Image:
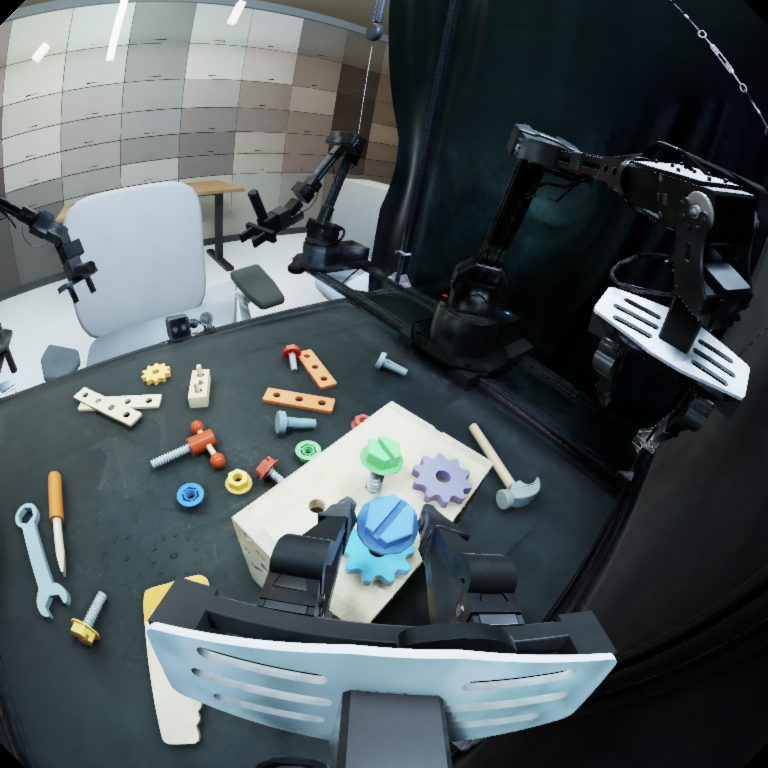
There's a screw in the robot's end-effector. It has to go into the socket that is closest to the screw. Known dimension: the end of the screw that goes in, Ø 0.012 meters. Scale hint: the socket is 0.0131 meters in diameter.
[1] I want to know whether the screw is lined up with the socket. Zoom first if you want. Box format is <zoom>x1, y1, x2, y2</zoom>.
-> <zoom>330, 480, 440, 590</zoom>
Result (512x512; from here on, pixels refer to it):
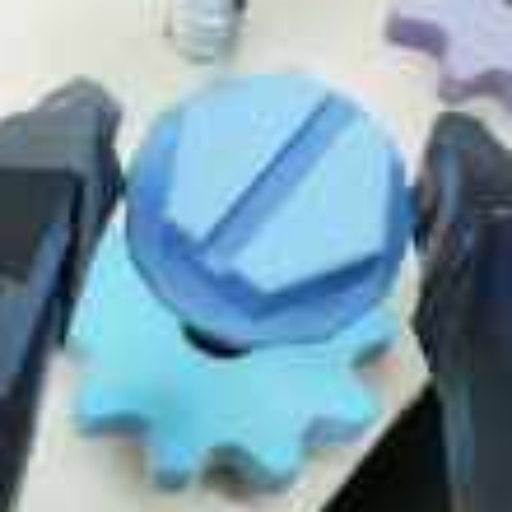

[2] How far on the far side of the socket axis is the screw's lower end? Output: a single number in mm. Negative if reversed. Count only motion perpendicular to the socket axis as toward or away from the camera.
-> -8

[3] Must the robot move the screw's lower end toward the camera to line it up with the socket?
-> No

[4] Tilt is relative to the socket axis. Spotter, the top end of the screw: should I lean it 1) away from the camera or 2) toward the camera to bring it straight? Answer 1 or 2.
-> 1

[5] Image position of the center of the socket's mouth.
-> [223, 320]

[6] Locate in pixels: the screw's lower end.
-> [227, 309]

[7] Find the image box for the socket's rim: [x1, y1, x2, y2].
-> [179, 282, 266, 358]

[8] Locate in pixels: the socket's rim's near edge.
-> [210, 356]

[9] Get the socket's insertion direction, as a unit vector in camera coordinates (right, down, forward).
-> [-0.16, 0.79, 0.59]

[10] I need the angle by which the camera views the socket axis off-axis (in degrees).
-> 28 degrees

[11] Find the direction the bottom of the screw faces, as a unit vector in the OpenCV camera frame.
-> [-0.12, 0.64, 0.76]

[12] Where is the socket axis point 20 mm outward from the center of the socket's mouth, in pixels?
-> [244, 259]

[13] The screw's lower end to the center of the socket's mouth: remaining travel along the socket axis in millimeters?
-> 19 mm

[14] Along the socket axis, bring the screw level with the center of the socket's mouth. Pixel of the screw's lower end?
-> [208, 364]
